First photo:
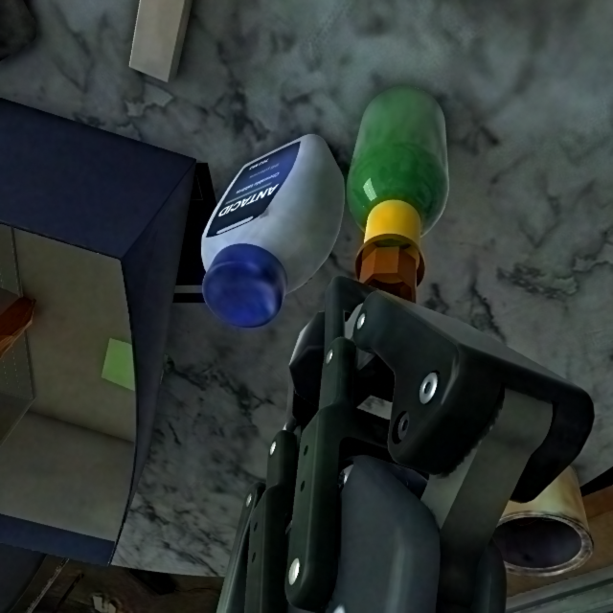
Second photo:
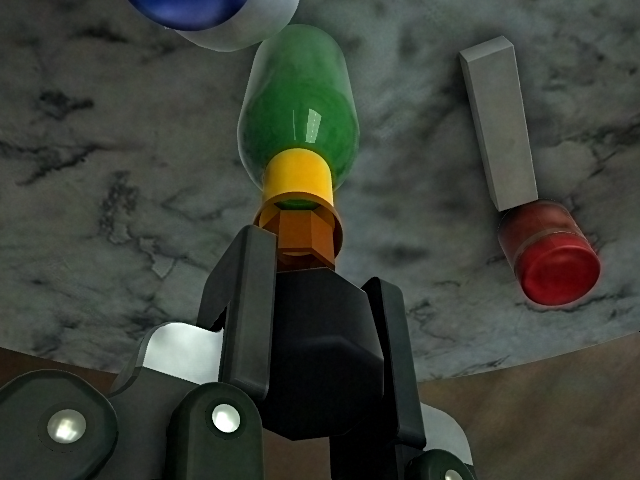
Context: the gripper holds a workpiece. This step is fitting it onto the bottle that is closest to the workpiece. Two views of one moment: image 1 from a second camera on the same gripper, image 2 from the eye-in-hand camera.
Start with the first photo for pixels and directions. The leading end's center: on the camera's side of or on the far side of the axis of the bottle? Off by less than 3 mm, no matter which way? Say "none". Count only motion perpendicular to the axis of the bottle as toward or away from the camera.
none

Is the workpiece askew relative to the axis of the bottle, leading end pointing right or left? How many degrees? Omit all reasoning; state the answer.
Right, 1.8°

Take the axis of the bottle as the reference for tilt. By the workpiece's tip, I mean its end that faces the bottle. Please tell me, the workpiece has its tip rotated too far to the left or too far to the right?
Too far to the right.

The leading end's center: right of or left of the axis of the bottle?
Left

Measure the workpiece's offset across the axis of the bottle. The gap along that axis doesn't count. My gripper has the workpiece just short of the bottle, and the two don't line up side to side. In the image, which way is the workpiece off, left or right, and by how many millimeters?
Left, 13.7 mm

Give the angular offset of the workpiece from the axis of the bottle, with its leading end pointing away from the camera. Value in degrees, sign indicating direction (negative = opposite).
3.7

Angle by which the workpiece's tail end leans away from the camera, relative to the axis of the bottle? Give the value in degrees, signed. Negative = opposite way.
-3.7
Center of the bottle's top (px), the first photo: [387, 296]
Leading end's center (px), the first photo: [341, 340]
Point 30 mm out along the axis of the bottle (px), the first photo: [382, 349]
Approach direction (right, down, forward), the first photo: [0.16, -0.59, 0.79]
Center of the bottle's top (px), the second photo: [296, 279]
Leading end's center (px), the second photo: [305, 314]
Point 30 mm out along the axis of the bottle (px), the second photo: [294, 366]
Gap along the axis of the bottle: 0.0282 m
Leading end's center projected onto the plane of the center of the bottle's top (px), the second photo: [305, 237]
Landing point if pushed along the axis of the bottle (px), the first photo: [349, 291]

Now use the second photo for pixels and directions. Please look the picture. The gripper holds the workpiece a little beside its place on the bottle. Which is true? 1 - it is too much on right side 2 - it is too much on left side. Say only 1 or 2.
1

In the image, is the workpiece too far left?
No
